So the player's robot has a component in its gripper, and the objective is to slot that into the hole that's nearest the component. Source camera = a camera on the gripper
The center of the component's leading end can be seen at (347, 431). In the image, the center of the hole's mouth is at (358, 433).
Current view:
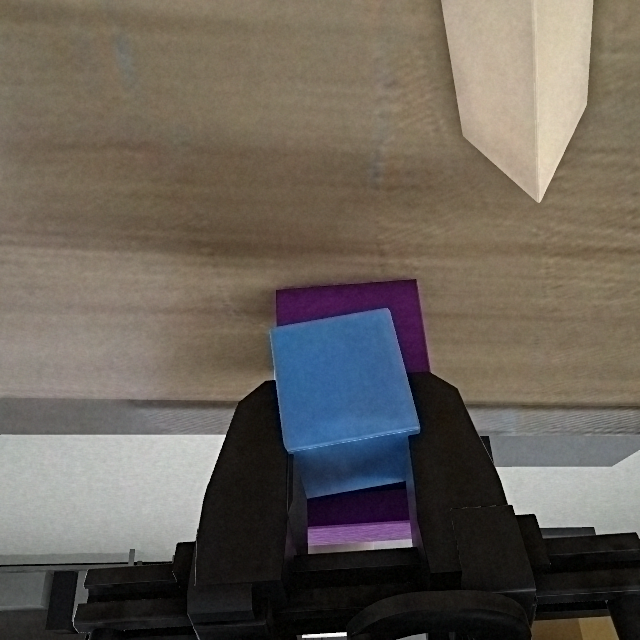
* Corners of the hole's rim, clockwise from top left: (303, 383), (404, 376), (419, 488), (307, 495)
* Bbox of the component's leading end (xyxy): [285, 369, 416, 500]
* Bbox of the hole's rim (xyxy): [303, 376, 419, 495]
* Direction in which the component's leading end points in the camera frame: [0.09, 0.56, 0.82]
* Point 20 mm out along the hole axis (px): (357, 403)
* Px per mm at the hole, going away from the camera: 3.6
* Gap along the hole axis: 11.6 mm
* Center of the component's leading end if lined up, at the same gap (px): (357, 416)
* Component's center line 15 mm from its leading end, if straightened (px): (345, 407)
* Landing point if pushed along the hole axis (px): (348, 447)
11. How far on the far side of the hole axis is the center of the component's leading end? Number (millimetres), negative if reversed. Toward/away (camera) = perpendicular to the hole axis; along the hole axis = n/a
-3.7
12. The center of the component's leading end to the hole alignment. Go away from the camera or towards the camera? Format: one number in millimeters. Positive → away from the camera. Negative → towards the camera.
3.7
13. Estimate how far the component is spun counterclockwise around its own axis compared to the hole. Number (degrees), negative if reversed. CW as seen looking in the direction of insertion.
6
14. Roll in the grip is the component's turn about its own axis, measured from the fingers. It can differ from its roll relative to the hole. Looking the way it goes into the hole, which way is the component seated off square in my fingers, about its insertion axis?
Counterclockwise
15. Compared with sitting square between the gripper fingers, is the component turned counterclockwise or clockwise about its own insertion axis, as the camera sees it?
Counterclockwise
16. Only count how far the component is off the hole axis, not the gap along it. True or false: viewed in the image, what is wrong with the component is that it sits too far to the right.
False
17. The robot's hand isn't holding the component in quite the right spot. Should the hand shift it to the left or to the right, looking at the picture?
It should shift it to the right.
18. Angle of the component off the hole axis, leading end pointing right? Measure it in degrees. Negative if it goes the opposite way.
1
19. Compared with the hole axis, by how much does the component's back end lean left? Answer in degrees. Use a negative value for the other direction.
1
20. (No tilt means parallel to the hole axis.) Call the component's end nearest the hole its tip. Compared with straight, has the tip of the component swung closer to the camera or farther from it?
closer
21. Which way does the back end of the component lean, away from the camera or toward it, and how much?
Away from the camera, 4 degrees.
